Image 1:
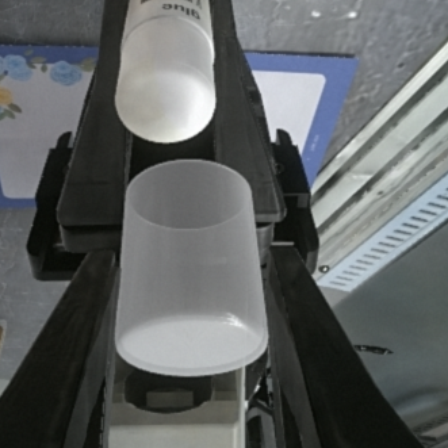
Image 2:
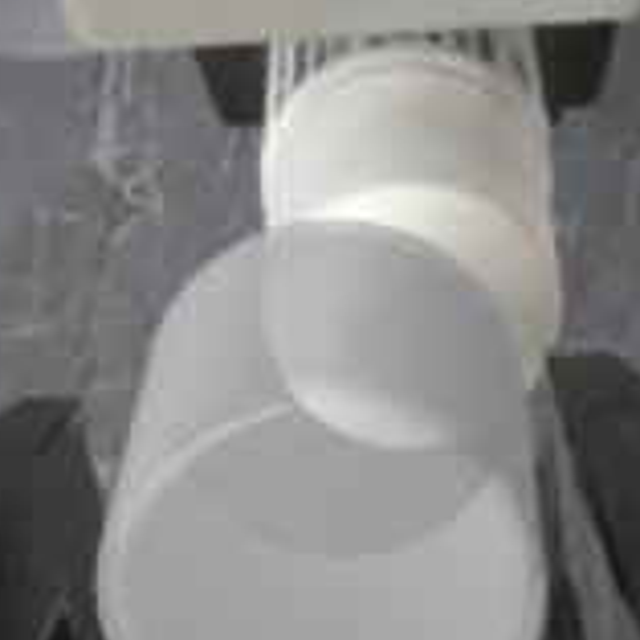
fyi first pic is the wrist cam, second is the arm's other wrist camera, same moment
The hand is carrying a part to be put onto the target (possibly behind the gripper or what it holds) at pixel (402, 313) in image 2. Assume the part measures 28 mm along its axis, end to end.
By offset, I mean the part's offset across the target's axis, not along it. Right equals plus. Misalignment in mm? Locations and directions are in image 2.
-4.5 mm
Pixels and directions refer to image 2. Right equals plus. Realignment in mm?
4.5 mm
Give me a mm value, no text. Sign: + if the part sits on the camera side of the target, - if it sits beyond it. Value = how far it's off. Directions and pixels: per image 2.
1.2
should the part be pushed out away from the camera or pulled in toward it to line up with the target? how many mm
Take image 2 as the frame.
pushed out away from the camera, 1.2 mm
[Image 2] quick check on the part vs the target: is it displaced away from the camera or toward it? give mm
toward the camera, 1.2 mm
